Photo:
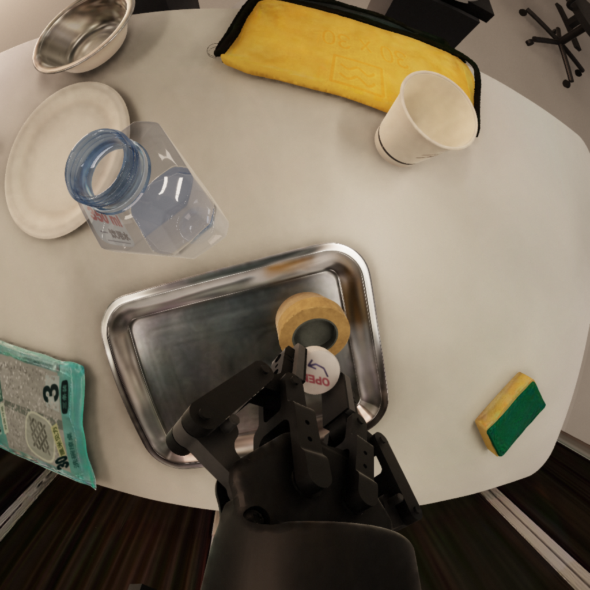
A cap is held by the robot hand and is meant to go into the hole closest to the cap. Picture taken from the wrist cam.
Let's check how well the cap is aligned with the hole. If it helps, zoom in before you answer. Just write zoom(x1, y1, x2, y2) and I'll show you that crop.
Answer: zoom(240, 300, 370, 430)
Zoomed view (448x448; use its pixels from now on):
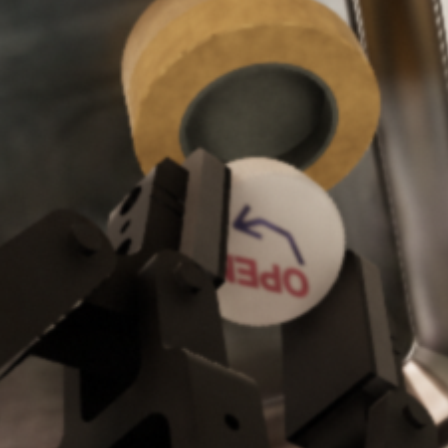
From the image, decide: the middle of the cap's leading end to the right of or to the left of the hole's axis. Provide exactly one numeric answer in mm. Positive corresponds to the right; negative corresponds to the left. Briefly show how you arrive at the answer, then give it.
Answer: Leading end at (251, 234), hole at (259, 128)
Gap along the axis ≈ 34.3 mm
Pushed straight in, it lands at (221, 128)
Its miss has a component of 36.2 px to the left
Scale that way ≈ 4.44 px/mm
Offset = 36.2 / 4.44 = 8.2 mm
Answer: -8.2
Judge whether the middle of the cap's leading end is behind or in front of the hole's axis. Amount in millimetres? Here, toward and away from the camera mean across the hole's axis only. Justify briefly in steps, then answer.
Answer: Leading end at (251, 234), hole at (259, 128)
Gap along the axis ≈ 34.3 mm
Pushed straight in, it lands at (221, 128)
Its miss has a component of 11.0 px toward the viewer
Scale that way ≈ 3.36 px/mm
Offset = 11.0 / 3.36 = 3.3 mm
Answer: 3.3 mm in front
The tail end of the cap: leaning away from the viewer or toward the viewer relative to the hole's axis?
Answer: toward
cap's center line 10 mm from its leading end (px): (265, 249)
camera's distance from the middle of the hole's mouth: 23.7 cm
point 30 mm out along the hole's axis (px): (288, 219)
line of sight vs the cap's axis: 23°
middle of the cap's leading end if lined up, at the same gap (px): (293, 234)
